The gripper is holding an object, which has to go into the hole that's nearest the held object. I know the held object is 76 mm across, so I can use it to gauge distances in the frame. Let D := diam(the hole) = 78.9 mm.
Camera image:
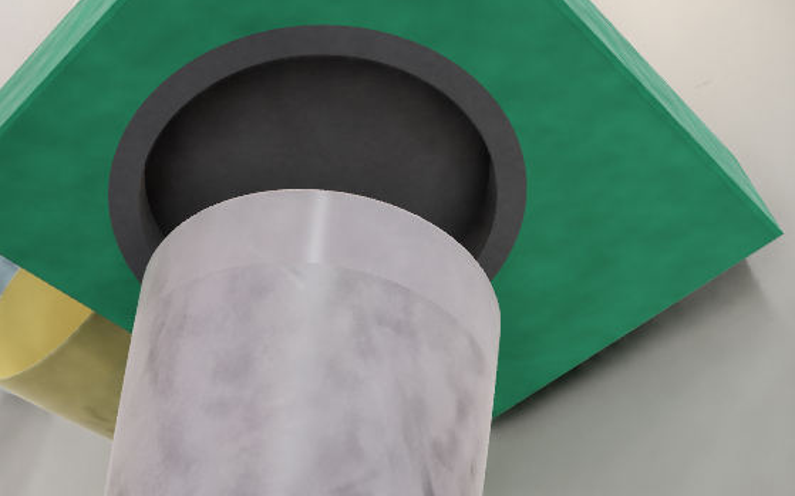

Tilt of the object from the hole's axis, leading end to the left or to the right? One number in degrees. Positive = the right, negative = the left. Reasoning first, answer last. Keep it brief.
Leading end at (319, 321)
30 mm back along its center line: (301, 441)
If it were straight, that would be at (322, 433)
The difference has a component of 21.2 px to the left
At about 5.32 px/mm, that's 21.2 / 5.32 = 4.0 mm
Its back end leans asin(4.0 / 30) = 8° that way, so its leading end points to the right
So: 8
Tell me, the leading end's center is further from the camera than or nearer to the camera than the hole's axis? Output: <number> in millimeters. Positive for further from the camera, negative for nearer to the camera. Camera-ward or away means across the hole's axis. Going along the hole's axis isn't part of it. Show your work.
Leading end at (319, 321), hole at (319, 213)
Gap along the axis ≈ 20.9 mm
Pushed straight in, it lands at (317, 257)
Its miss has a component of 44.2 px further from the camera
Scale that way ≈ 3.45 px/mm
Offset = 44.2 / 3.45 = 12.8 mm
So: 12.8
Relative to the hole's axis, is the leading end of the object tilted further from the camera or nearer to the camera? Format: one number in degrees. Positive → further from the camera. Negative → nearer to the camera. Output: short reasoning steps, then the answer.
Leading end at (319, 321)
30 mm back along its center line: (301, 441)
If it were straight, that would be at (322, 433)
The difference has a component of 8.7 px further from the camera
At about 3.44 px/mm, that's 8.7 / 3.44 = 2.5 mm
Its back end leans asin(2.5 / 30) = 5° that way, so its leading end points nearer to the camera
So: -5
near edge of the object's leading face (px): (312, 186)
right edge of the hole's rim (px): (497, 206)
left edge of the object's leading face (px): (143, 309)
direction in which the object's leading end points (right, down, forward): [0.09, -0.68, 0.73]
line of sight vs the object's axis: 50°
